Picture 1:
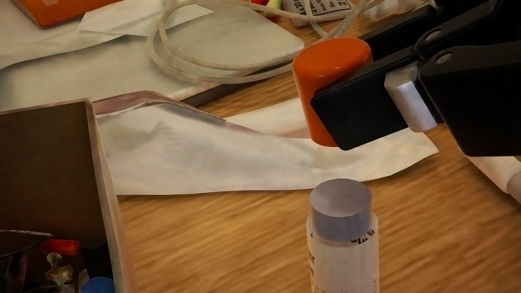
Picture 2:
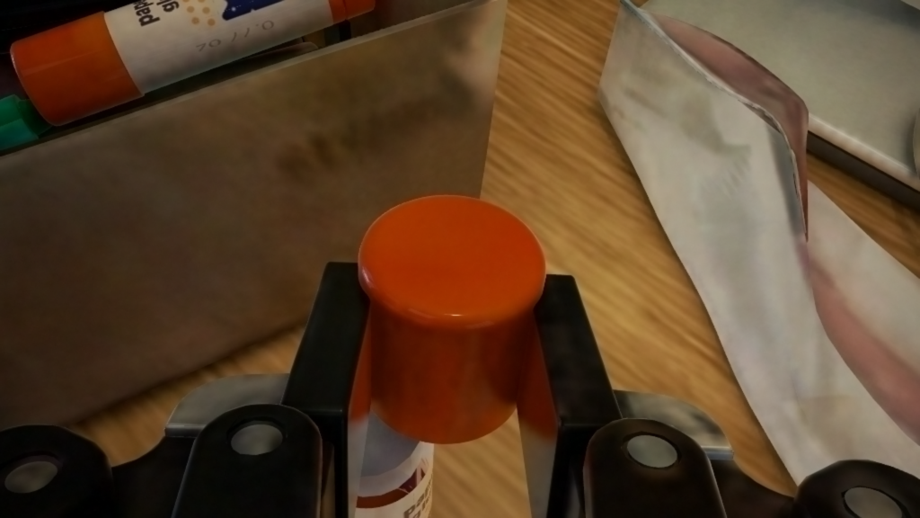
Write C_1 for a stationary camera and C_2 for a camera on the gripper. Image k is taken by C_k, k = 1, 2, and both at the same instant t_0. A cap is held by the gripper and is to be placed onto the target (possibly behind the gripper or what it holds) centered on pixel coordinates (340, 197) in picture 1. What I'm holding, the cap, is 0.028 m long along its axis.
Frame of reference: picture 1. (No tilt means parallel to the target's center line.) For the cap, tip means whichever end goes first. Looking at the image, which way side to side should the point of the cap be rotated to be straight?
Left
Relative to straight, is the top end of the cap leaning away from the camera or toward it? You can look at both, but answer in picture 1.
It leans 4 degrees away from the camera.
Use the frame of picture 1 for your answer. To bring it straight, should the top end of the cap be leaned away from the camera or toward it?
Lean it 4 degrees toward the camera.
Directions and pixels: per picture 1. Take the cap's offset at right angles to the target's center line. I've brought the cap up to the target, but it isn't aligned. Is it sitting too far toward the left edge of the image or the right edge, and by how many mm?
The right edge, 4 mm
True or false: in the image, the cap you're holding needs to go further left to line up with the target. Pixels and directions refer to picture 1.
True
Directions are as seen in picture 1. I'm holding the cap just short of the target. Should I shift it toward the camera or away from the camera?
I should shift it toward the camera.
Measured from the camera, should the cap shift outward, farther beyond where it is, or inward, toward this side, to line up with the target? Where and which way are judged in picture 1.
Inward
